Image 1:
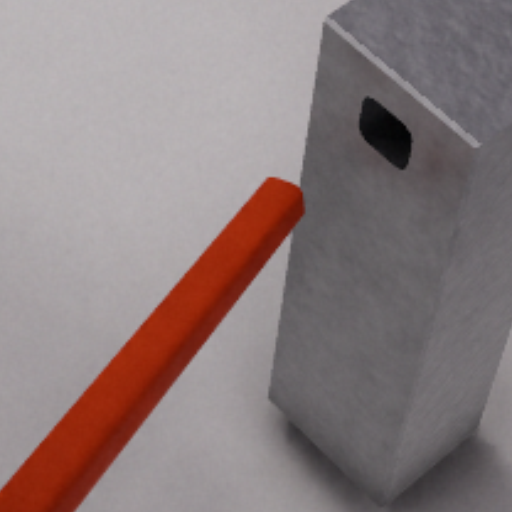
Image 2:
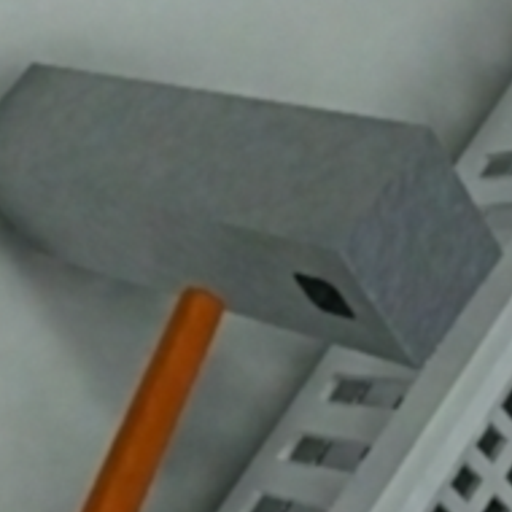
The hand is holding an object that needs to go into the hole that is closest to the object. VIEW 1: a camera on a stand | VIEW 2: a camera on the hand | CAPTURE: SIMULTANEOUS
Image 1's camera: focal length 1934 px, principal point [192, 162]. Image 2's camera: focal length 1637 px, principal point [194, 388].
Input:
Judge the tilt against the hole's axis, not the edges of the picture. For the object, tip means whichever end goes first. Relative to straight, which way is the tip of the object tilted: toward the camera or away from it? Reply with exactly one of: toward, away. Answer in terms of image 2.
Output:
toward
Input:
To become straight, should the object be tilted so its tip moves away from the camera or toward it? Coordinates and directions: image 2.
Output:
It should be tilted so its tip moves away from the camera.
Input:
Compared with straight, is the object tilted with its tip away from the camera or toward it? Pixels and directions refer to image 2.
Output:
It's tilted with its tip toward the camera.
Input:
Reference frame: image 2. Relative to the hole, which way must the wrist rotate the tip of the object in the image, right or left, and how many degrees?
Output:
Right, 14 degrees
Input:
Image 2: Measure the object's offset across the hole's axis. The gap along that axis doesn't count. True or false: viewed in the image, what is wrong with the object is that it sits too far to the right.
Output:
False
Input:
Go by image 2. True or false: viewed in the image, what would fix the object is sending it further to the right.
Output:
True
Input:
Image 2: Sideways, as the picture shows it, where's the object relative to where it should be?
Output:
Too far left
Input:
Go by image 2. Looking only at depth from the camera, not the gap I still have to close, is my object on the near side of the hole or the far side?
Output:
It's on the far side.
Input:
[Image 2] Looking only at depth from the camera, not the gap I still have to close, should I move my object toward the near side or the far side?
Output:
Toward the near side.
